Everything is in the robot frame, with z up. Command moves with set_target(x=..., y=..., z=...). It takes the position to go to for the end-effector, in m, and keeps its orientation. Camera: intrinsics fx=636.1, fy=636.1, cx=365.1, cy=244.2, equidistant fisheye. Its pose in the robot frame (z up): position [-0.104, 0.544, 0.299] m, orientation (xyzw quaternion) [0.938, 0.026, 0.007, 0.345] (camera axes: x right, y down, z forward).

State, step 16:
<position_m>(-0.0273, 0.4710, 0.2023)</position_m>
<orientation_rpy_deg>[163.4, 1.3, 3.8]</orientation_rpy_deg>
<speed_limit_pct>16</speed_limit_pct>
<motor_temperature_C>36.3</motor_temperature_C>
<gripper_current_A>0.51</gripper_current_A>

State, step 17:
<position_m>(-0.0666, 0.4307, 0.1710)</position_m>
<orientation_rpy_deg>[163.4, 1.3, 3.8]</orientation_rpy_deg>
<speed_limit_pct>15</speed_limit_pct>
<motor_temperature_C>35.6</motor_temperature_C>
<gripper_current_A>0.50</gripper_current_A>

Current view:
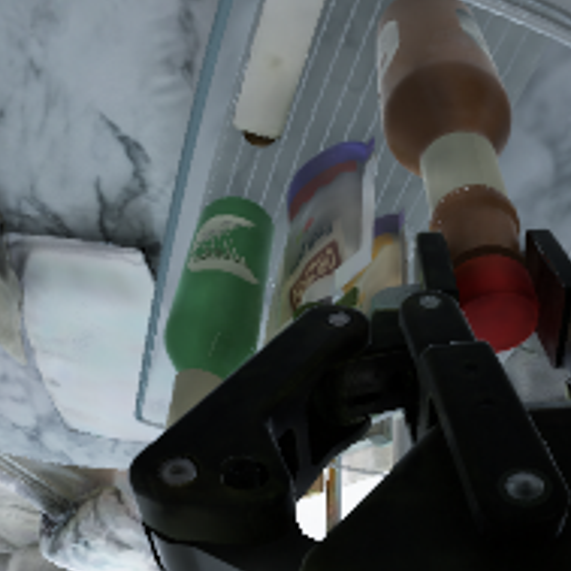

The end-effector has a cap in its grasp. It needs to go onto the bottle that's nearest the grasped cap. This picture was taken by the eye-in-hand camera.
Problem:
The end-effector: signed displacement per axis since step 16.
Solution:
(-0.0393, -0.0403, -0.0313)

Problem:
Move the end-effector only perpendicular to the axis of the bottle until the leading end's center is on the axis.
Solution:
set_target(x=-0.0669, y=0.4326, z=0.1710)
